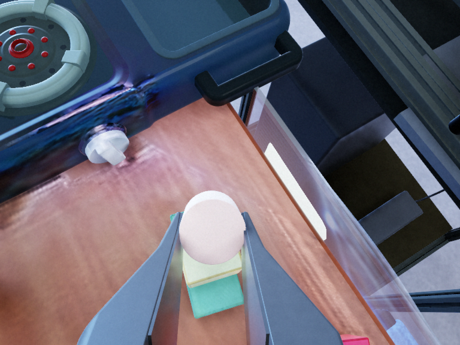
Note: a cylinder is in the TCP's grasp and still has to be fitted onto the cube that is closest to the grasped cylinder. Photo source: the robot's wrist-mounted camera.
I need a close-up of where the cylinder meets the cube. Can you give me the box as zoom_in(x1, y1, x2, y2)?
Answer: zoom_in(160, 130, 350, 320)
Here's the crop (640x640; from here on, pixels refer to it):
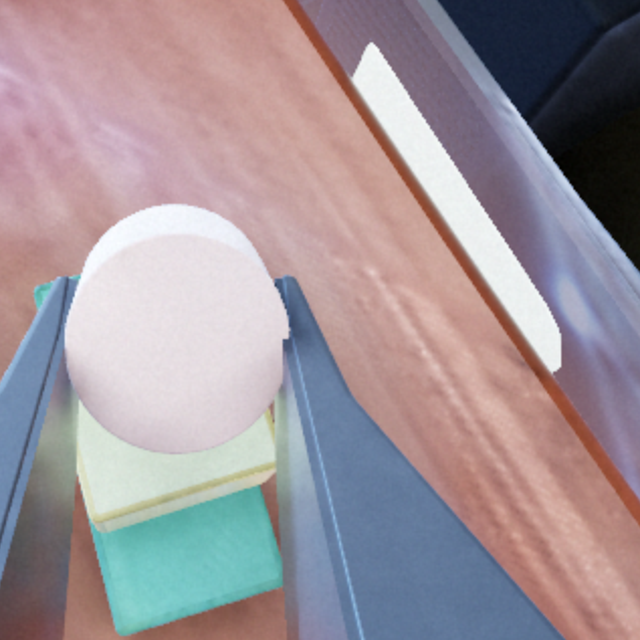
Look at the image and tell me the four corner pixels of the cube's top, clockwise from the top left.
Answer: [41, 340], [230, 284], [288, 464], [91, 528]
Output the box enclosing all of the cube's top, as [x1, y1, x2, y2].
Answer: [41, 284, 288, 528]
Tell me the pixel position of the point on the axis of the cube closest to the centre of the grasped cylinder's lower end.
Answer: [165, 391]
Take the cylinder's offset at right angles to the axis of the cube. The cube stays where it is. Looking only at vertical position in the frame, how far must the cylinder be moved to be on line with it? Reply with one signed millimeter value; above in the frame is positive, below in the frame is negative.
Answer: -14 mm
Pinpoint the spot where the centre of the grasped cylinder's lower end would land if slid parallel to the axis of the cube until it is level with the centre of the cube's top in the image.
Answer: [171, 314]
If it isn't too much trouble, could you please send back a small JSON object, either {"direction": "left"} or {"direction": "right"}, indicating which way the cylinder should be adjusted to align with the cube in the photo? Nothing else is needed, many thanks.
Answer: {"direction": "left"}
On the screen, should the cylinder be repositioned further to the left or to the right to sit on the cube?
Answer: It should be repositioned further to the left.
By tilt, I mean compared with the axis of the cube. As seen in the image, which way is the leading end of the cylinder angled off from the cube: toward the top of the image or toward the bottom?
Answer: top
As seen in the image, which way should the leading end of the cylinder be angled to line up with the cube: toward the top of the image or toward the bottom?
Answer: bottom
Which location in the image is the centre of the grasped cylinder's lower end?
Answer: [174, 298]
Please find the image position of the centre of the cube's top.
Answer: [163, 402]
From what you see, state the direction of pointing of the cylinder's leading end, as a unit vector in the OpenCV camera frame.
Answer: [-0.07, -0.07, 1.00]
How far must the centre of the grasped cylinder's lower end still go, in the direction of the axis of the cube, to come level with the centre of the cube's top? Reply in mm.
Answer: Can't tell exactly when looking along the axis: probably 0 to 15 mm. A look from the side would settle it.
